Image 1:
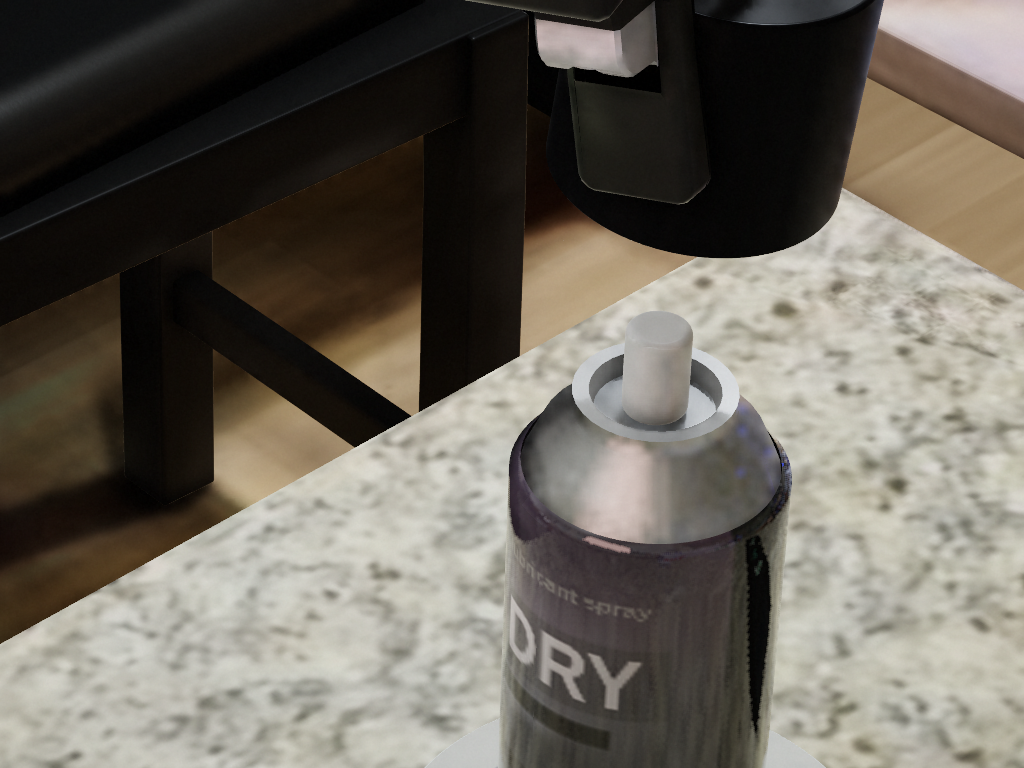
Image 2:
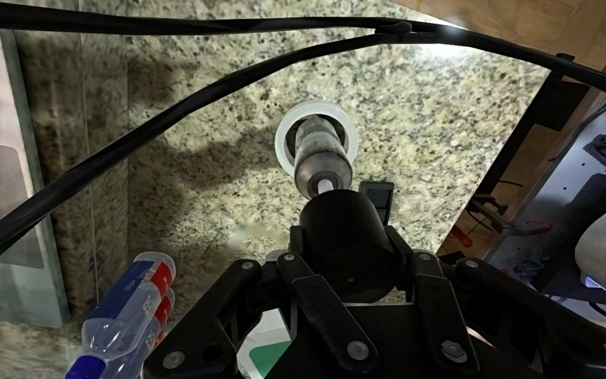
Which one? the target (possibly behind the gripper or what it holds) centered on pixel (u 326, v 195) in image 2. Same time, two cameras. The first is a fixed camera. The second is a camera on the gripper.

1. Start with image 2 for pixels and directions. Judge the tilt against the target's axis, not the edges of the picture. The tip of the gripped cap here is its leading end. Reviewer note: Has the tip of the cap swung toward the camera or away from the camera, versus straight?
The tip has swung 6° toward the camera.
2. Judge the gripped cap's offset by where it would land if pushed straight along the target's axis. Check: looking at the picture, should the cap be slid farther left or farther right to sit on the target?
Farther left
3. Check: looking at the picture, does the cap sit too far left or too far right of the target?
Too far right
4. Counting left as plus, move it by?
3.7 mm
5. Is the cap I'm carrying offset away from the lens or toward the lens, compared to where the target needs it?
It's offset away from the lens.
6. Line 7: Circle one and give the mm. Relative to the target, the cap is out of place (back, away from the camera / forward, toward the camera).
Back, away from the camera, 3.2 mm
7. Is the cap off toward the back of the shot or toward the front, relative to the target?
Toward the back
